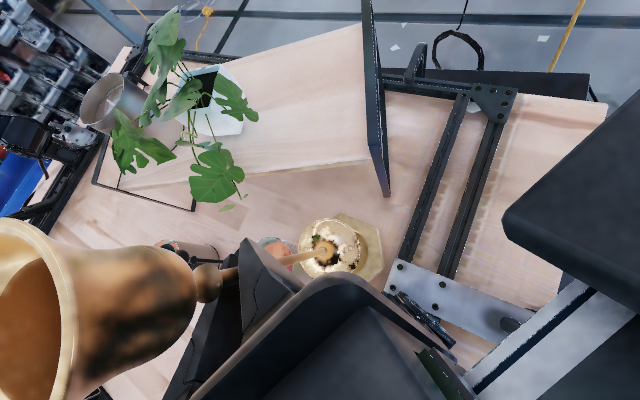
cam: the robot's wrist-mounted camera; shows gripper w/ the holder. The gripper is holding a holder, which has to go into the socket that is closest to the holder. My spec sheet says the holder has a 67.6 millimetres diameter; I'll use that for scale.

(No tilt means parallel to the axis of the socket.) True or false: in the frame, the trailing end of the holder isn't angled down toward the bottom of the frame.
False

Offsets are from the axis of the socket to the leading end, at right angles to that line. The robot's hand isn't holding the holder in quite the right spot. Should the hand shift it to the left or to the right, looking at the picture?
It should shift it to the left.

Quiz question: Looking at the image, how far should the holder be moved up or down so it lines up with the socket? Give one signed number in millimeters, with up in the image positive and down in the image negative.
+5.7 mm

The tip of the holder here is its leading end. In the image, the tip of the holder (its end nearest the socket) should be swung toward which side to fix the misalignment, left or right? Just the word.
right

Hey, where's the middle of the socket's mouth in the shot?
[343, 251]

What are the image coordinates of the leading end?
[328, 249]

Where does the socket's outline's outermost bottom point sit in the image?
[344, 276]

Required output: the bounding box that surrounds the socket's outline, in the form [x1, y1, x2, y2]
[320, 227, 368, 276]

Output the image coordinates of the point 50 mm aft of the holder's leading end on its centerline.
[318, 252]

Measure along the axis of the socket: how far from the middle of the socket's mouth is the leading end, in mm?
Unclear from nearly end-on: probably 57 to 94 mm. A side view would settle it.

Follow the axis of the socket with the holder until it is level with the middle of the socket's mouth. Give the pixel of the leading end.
[346, 255]
